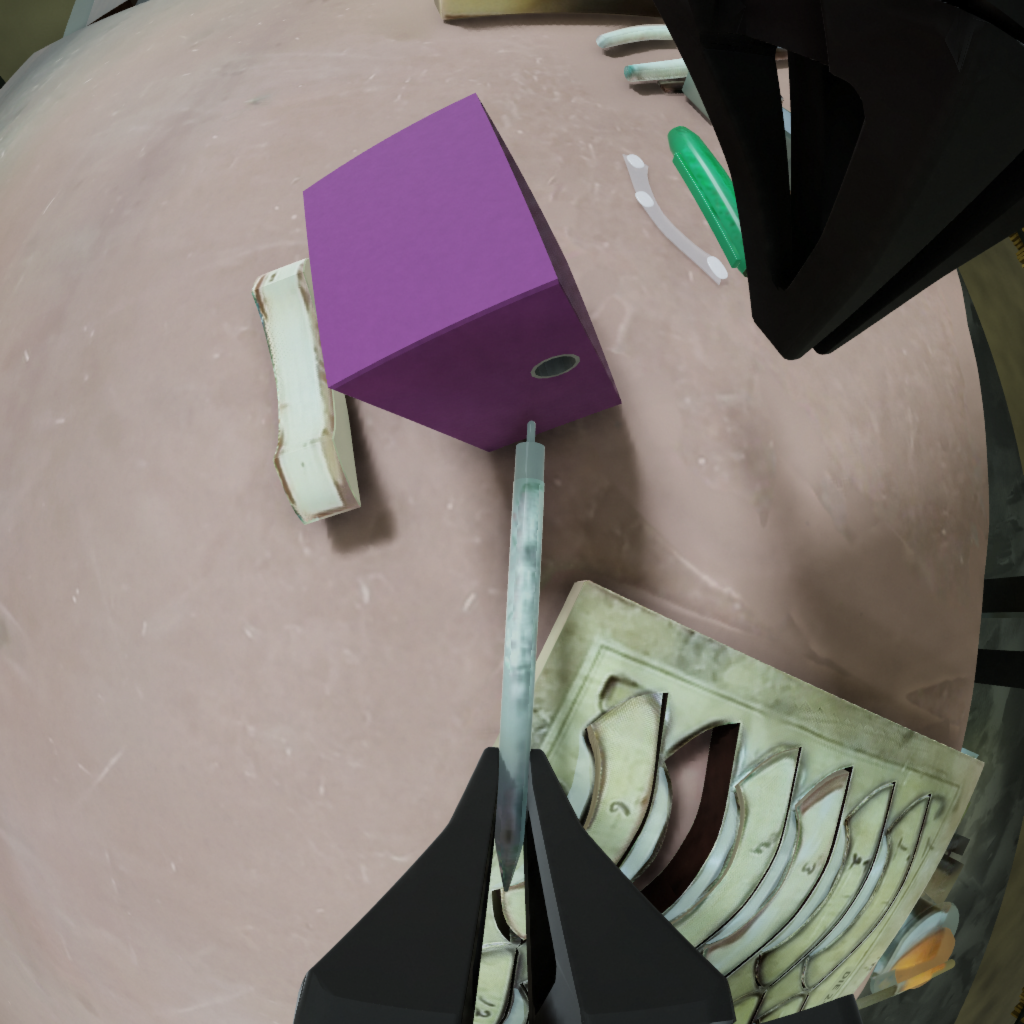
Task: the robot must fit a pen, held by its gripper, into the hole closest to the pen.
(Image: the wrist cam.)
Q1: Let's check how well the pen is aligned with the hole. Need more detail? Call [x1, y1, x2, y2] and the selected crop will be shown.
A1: [400, 300, 640, 540]
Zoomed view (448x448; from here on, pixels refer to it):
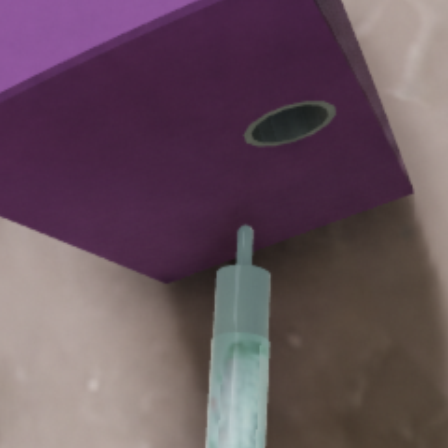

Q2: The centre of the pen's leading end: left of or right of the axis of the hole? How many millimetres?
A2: 9.5 mm left

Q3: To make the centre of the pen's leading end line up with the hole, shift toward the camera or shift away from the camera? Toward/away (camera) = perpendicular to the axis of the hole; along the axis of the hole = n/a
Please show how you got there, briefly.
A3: Leading end at [245, 225], hole at [290, 124]
Gap along the axis ≈ 6.0 mm
Pushed straight in, it lands at [233, 186]
Its miss has a component of 41.5 px away from the camera
Scale that way ≈ 2.72 px/mm
Offset = 41.5 / 2.72 = 15.3 mm
Final answer: toward

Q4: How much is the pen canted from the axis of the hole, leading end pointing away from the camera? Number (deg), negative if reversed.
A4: 9

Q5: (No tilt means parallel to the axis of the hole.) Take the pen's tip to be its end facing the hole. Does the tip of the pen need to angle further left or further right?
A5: Further left

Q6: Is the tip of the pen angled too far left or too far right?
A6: Too far right

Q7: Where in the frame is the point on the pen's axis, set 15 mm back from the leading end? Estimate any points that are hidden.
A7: [240, 330]

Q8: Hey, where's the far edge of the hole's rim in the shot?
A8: [293, 138]

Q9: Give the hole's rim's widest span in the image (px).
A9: 79

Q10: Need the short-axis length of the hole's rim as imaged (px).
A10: 30

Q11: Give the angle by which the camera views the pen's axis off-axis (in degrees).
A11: 66

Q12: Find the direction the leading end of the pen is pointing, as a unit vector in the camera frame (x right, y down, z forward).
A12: [0.05, -0.97, 0.23]
